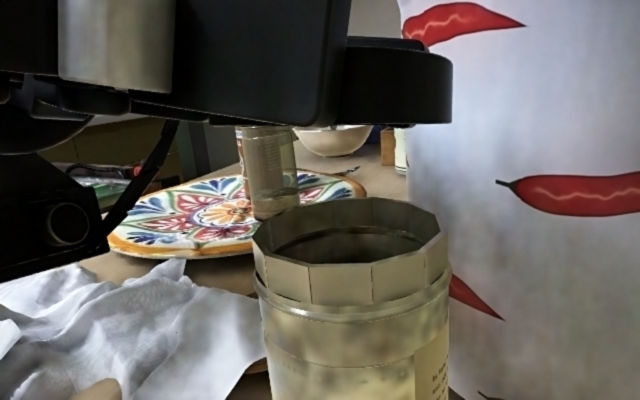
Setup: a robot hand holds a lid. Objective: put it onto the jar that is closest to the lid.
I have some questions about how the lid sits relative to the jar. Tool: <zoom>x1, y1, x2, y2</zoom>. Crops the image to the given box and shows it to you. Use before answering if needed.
<zoom>160, 0, 540, 380</zoom>
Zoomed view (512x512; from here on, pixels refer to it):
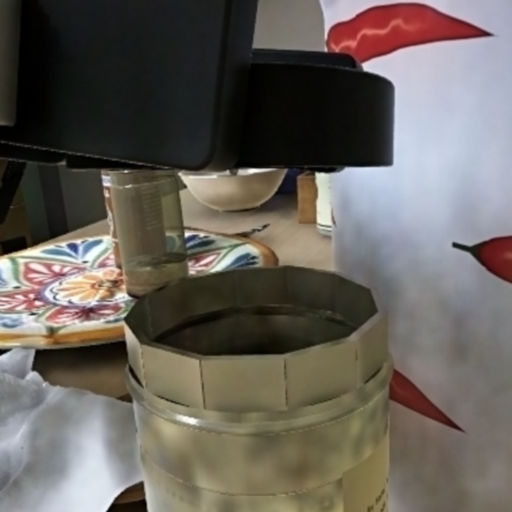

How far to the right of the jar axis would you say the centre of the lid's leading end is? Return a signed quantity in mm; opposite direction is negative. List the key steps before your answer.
Lower end at (228, 168), jar at (252, 303)
Gap along the axis ≈ 23.1 mm
Pushed straight on, it lands at (238, 303)
Its miss has a component of 14.2 px to the left
Scale that way ≈ 5.84 px/mm
Offset = 14.2 / 5.84 = 2.4 mm
=> -2.4

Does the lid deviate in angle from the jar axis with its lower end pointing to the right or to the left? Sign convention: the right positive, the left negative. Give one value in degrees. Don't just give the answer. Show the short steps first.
Lower end at (228, 168)
10 mm back along its center line: (227, 103)
If it were straight, that would be at (223, 103)
The difference has a component of 4.3 px to the right
At about 6.43 px/mm, that's 4.3 / 6.43 = 0.7 mm
Its back end leans asin(0.7 / 10) = 4° that way, so its lower end points to the left
=> -4

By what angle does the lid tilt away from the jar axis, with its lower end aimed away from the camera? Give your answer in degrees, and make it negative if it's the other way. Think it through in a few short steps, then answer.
If it were straight, the lid would be seen about 83° from end-on
It's seen about 90° from end-on
Its back end leans 90 - 83 = 7° further from the camera, so its lower end points nearer to the camera
=> -7

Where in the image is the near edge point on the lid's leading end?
(227, 167)

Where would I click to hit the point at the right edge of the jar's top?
(382, 294)

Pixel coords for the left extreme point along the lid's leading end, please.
(72, 170)

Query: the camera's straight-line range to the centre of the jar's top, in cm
9.6 cm

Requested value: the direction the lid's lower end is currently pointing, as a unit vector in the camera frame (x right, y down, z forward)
[0.01, 0.99, 0.17]
